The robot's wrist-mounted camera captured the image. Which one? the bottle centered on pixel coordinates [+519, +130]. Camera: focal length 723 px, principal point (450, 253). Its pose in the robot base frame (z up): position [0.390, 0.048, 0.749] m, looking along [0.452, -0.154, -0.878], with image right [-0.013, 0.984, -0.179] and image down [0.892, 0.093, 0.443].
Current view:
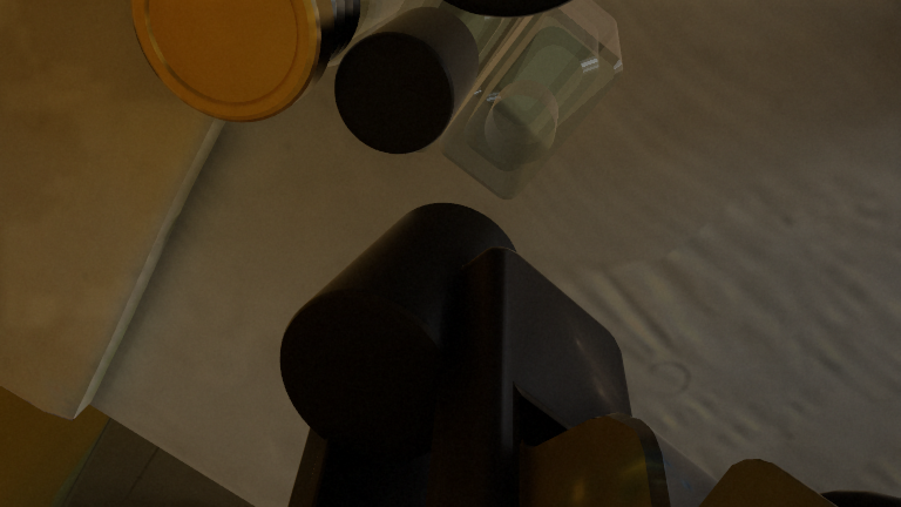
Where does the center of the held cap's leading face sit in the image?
(450, 272)
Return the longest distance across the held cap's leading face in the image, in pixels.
147 px
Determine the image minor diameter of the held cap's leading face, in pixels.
127 px
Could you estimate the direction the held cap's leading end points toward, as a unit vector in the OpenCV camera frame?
[0.31, -0.37, 0.88]
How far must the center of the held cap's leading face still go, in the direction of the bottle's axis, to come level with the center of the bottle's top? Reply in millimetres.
41.6 mm
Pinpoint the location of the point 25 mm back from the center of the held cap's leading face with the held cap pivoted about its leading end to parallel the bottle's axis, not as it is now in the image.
(405, 389)
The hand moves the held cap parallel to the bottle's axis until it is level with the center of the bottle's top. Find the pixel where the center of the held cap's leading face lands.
(491, 165)
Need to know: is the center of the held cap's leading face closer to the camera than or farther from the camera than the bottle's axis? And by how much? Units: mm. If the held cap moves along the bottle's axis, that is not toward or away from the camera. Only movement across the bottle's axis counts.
farther, 7.9 mm
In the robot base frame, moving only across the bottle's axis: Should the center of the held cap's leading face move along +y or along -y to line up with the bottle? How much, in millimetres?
+y, 4.7 mm
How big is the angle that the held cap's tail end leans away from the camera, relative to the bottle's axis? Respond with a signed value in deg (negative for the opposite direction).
-1
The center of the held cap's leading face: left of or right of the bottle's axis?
left
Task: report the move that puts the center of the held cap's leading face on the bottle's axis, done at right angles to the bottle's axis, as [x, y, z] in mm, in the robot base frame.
[-6.9, 4.7, 0.0]
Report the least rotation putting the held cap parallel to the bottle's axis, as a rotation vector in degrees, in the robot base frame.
[-8, 3, 0]
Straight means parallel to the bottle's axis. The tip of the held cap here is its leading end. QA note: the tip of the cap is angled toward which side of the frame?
Right
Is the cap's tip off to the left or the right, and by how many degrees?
The right, 8°
